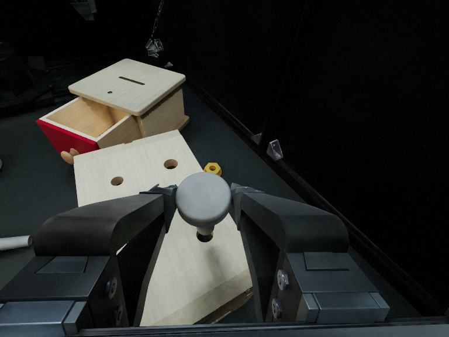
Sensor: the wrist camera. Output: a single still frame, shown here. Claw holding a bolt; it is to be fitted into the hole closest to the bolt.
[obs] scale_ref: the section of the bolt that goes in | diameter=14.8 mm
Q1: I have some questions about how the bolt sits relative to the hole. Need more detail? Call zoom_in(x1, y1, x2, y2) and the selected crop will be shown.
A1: zoom_in(160, 170, 260, 270)
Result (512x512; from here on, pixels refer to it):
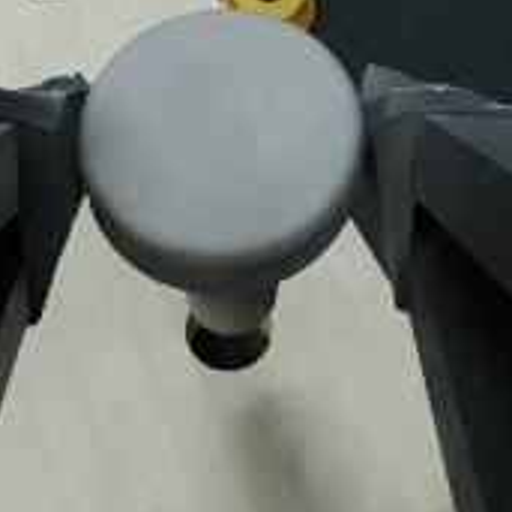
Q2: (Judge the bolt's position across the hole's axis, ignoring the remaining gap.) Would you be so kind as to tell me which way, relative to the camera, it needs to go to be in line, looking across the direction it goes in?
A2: Away from the camera
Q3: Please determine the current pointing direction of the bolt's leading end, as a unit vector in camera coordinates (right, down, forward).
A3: [-0.05, 0.58, 0.81]
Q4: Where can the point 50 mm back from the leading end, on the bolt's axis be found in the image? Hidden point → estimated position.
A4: x=223, y=142
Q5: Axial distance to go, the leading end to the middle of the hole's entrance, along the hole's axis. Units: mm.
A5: 23.7 mm
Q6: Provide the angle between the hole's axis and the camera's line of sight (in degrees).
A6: 23 deg
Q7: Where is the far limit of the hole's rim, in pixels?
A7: x=230, y=286
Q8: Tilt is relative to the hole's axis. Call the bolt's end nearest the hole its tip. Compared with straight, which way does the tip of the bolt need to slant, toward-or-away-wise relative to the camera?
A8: Toward the camera
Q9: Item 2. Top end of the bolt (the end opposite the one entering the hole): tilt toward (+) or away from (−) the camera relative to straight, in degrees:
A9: 5°
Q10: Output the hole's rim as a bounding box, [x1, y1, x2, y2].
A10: [185, 286, 273, 371]
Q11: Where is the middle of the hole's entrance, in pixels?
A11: x=229, y=327
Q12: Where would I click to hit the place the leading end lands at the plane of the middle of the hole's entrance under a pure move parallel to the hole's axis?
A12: x=231, y=350
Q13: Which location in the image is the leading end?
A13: x=232, y=290
